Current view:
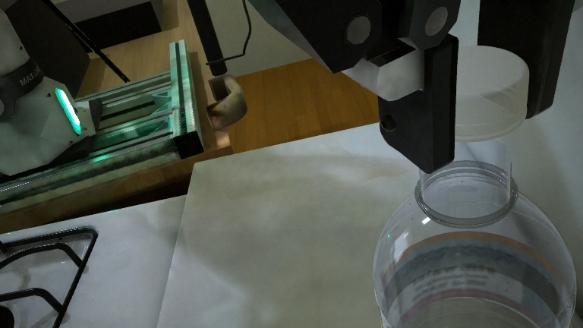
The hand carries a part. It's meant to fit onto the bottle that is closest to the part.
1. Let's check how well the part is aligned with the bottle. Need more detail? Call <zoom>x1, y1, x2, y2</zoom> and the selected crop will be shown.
<zoom>343, 50, 583, 290</zoom>
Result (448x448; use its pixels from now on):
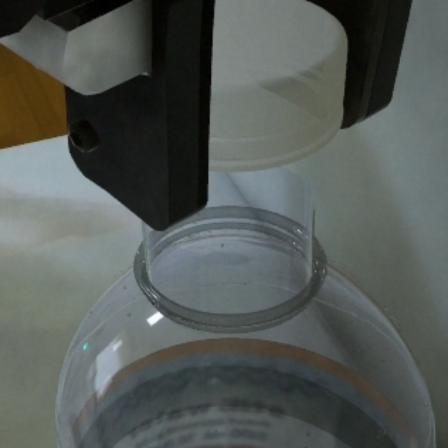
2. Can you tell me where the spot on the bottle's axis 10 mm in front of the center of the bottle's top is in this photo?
(224, 205)
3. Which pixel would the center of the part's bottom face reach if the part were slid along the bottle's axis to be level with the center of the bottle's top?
(235, 252)
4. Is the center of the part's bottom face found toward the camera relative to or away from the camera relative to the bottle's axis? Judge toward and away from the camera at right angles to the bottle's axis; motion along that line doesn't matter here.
away
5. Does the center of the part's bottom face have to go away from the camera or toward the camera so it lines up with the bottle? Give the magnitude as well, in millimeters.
toward, 1.0 mm
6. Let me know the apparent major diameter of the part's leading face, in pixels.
216 px
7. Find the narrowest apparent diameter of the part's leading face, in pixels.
111 px
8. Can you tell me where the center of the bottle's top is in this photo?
(226, 256)
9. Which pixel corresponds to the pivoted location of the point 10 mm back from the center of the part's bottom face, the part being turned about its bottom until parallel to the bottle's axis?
(228, 49)
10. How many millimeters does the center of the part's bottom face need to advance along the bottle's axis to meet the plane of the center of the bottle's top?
25.3 mm
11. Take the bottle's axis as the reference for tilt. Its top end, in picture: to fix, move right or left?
left
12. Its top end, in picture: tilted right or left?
right
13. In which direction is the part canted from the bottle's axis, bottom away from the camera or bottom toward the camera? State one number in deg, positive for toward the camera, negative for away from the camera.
-2
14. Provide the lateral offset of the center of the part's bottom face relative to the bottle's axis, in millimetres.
1.7 mm
